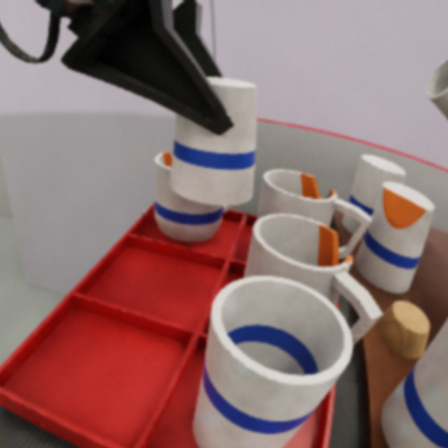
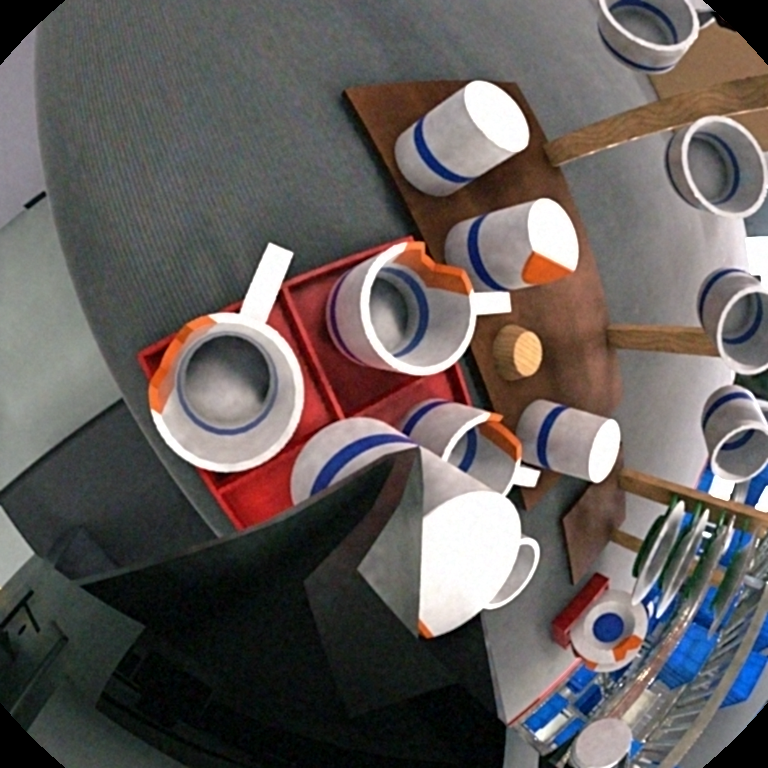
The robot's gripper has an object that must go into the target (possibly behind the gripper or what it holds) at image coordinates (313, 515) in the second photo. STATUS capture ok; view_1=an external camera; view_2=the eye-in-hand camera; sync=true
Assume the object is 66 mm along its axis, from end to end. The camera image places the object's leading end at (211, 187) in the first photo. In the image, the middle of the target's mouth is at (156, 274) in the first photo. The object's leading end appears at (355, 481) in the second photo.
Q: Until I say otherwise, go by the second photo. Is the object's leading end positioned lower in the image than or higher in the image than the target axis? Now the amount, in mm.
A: higher, 40.4 mm

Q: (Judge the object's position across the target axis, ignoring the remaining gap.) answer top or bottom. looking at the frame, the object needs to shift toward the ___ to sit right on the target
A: bottom

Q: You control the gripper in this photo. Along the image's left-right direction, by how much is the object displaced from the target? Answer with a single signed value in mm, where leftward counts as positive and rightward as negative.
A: -7.0 mm

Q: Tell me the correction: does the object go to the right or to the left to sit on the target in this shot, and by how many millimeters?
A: To the left, 7.0 millimeters

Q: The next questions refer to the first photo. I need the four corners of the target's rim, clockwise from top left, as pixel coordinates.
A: (127, 235), (226, 259), (195, 330), (74, 292)

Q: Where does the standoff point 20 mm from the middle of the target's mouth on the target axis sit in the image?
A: (157, 247)

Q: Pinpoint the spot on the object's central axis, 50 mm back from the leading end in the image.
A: (216, 107)

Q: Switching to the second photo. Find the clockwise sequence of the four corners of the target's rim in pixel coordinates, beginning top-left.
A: (219, 494), (343, 426), (393, 526), (290, 588)

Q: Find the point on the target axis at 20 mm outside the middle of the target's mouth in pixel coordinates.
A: (323, 532)

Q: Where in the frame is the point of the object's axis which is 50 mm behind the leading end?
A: (422, 543)

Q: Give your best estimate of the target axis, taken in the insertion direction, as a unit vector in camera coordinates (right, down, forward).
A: [-0.43, -0.12, 0.90]

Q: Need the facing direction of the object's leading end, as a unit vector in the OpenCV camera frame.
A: [-0.44, -0.11, 0.89]

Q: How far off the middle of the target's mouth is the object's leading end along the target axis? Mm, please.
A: 50.1 mm

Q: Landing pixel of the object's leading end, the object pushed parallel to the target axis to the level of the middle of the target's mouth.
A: (321, 445)

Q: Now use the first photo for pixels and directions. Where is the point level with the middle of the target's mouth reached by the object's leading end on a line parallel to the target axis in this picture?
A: (204, 256)
